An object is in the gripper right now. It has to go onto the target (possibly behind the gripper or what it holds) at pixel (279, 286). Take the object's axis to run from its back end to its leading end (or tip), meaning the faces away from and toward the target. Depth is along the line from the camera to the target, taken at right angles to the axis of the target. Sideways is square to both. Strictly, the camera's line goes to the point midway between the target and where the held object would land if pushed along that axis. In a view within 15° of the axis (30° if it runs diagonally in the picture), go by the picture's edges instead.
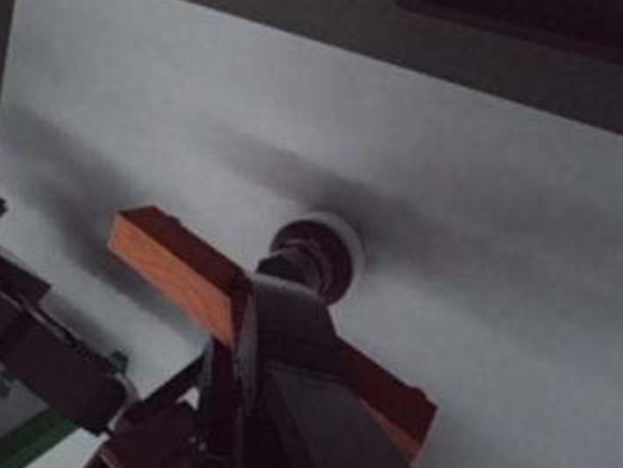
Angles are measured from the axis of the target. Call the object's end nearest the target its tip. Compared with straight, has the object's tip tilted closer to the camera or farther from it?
Closer to the camera.
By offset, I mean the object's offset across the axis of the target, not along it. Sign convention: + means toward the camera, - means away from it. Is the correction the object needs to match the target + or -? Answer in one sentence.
The correction is -.
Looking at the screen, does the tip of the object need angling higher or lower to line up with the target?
Higher
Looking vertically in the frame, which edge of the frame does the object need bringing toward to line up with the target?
The top edge
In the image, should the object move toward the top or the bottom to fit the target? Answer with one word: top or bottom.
top
